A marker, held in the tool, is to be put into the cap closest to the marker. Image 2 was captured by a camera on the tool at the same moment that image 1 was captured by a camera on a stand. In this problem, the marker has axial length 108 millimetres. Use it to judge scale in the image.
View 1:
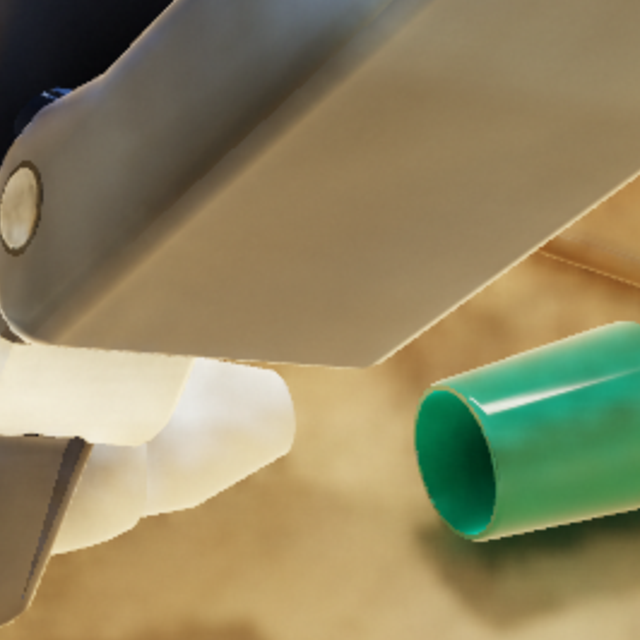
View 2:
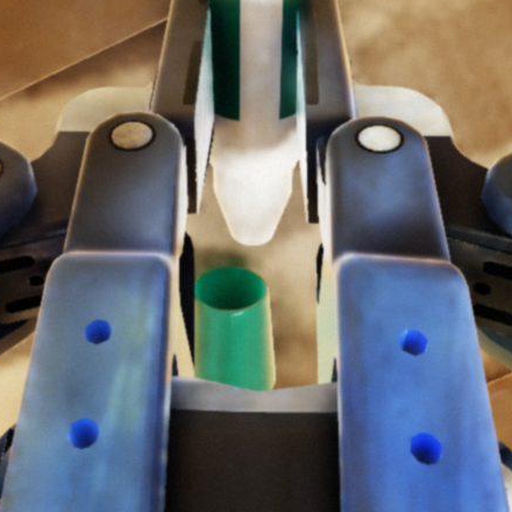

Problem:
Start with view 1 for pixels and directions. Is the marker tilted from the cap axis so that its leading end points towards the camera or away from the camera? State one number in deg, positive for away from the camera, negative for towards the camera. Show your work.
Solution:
Leading end at (275, 412)
10 mm back along its center line: (178, 429)
If it were straight, that would be at (178, 436)
The difference has a component of 1.2 px towards the camera
At about 3.98 px/mm, that's 1.2 / 3.98 = 0.3 mm
Its back end leans asin(0.3 / 10) = 2° that way, so its leading end points away from the camera
Final answer: 2
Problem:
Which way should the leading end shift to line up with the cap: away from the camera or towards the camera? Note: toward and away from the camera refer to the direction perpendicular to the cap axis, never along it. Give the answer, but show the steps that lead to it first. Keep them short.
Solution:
View 1: leading end at (275, 412), cap at (454, 462)
View 2: leading end at (251, 232), cap at (229, 288)
Let g be the gap along the axis, d the offset away from view 1's camera, and s the offset downward in view 1
s ≈ -9.0 mm
In view 1 it looks 14.9 mm out along the axis: 0.88 g + 0.48 d + 0.01 s = 14.9
In view 2 it looks 4.5 mm across the axis (right is positive): 0.76 d - 0.65 s = 4.5
Solving: g = 18.0 mm, d = -1.8 mm
Final answer: Away
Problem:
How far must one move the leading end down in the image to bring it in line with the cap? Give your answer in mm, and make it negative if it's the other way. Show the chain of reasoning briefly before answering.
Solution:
Leading end at (275, 412), cap at (454, 462)
Gap along the axis ≈ 18.1 mm
Pushed straight in, it lands at (439, 371)
Its miss has a component of 91.7 px up in the image
Scale that way ≈ 10.22 px/mm
Offset = 91.7 / 10.22 = 9.0 mm
Final answer: 9.0
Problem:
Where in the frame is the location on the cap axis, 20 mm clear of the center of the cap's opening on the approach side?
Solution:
(273, 511)
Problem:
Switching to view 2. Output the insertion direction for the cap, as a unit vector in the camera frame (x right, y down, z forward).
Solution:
[0.04, 0.94, 0.33]
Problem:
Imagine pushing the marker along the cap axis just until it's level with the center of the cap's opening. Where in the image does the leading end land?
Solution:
(252, 312)
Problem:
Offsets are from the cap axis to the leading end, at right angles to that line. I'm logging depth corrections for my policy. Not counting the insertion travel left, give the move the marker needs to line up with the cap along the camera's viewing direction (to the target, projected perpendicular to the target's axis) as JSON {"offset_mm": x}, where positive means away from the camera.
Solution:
{"offset_mm": 7.9}
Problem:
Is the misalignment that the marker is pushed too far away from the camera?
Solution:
No
